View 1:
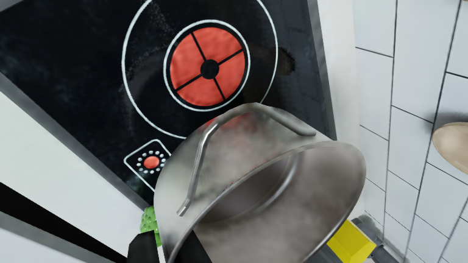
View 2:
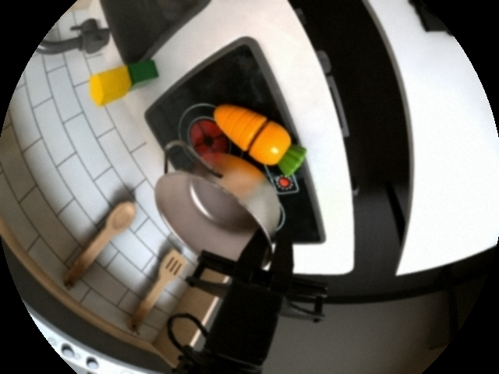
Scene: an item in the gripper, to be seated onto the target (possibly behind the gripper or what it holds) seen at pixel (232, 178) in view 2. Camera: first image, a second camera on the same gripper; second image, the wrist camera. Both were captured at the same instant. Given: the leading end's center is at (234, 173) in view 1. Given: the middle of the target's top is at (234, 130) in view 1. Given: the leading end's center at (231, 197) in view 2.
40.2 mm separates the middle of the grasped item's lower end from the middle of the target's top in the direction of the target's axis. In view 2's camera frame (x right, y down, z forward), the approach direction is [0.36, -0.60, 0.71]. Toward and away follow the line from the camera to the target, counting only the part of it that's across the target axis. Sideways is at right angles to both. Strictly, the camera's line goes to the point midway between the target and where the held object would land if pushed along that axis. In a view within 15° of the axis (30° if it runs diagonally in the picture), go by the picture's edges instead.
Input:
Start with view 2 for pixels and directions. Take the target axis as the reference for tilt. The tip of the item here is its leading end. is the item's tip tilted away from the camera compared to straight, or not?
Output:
yes

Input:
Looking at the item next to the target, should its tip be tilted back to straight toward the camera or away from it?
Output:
Its tip should be tilted back toward the camera.

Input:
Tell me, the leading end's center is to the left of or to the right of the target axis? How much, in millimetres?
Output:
Right, 13.0 mm

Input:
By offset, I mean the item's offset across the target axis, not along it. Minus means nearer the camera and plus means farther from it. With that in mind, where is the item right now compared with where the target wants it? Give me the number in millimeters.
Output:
-16.3 mm

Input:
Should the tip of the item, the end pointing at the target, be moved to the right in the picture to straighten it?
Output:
No

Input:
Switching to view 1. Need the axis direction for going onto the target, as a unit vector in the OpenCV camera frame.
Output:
[-0.44, -0.48, 0.76]

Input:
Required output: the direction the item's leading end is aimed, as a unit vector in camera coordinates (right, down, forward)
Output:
[-0.46, -0.52, 0.72]

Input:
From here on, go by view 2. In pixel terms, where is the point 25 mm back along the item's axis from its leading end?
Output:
(220, 213)

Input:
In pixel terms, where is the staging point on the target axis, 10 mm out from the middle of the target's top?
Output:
(228, 182)

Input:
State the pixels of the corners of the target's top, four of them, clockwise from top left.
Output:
(146, 116), (246, 41), (321, 241), (228, 240)

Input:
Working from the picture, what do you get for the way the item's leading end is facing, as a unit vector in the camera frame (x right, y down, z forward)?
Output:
[0.38, -0.55, 0.74]

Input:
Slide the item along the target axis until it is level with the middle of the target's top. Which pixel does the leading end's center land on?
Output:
(246, 176)

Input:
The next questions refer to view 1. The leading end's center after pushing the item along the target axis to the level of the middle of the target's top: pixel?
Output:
(211, 143)

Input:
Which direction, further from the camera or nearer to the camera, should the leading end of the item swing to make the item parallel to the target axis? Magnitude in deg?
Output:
Further, 4 degrees
